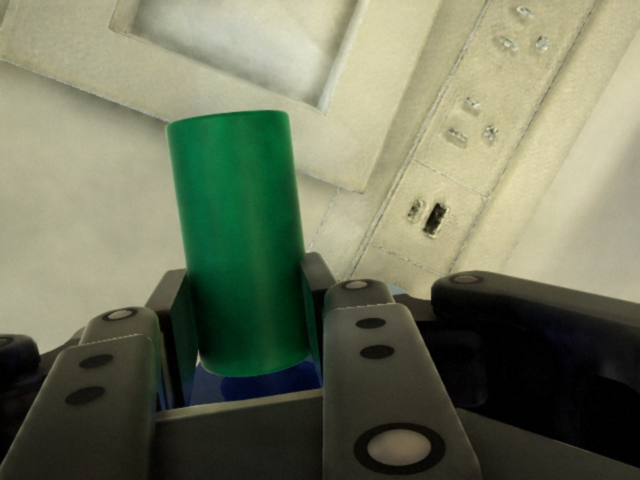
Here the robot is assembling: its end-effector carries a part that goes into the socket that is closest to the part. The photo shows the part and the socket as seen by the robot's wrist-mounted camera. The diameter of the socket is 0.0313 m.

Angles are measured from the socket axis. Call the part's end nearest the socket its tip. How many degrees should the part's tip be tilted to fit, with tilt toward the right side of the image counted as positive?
-7°
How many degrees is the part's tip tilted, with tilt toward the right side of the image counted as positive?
7°
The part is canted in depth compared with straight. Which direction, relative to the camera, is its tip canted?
Toward the camera
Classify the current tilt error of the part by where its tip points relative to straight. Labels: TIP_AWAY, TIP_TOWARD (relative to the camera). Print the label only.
TIP_TOWARD
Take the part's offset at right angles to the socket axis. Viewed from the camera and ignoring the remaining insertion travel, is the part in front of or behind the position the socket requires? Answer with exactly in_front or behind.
in_front
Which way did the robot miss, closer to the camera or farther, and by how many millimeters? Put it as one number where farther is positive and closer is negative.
-5.6 mm
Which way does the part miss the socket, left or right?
left
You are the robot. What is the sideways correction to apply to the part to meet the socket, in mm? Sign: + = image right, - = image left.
+5.0 mm
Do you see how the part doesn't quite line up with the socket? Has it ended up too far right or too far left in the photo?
It's ended up too far left.
